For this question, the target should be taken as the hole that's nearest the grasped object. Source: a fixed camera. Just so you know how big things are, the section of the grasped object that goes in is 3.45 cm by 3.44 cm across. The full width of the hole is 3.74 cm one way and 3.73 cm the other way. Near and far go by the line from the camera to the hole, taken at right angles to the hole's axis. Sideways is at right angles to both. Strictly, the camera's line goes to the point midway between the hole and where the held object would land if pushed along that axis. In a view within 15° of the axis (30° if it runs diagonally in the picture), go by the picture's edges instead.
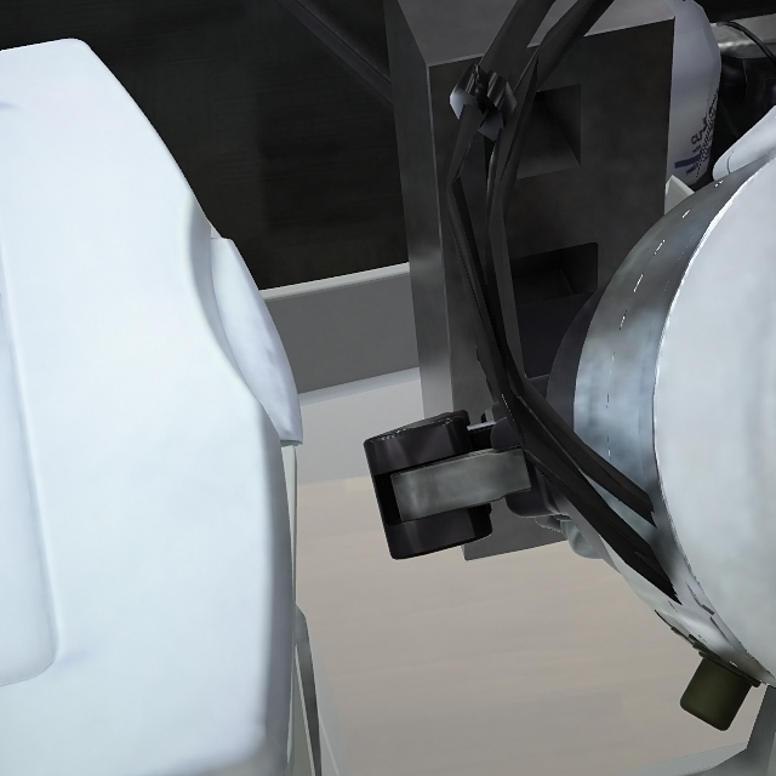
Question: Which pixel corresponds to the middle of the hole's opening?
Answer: (536, 303)
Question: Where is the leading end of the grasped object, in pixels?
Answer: (543, 335)
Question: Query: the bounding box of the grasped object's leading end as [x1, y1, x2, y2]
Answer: [484, 287, 605, 380]
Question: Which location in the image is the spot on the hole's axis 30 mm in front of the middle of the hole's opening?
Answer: (566, 371)
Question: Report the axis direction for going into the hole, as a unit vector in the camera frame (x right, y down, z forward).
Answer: [-0.21, -0.67, 0.71]
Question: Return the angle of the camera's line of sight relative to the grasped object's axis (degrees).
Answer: 55
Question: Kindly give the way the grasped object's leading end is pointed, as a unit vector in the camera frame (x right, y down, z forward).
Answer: [-0.25, -0.78, 0.58]
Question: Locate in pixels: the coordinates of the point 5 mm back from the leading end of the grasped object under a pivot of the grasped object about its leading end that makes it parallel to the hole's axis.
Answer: (548, 346)
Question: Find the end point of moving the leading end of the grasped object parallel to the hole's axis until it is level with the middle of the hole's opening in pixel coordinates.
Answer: (537, 321)
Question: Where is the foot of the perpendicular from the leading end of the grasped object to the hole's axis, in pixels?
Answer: (542, 316)
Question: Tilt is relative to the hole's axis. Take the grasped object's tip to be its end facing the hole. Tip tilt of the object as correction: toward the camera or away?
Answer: As correction, the tip should be tilted 10° away from the camera.
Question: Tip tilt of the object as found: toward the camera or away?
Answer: As found, the tip is tilted 10° toward the camera.
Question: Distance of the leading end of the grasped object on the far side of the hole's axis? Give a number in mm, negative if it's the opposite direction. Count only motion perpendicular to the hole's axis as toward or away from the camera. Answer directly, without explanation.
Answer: 7.1
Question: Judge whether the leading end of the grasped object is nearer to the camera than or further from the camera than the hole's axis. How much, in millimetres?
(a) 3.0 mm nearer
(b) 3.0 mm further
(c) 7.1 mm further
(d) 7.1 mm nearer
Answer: c
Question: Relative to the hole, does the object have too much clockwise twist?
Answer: Yes.
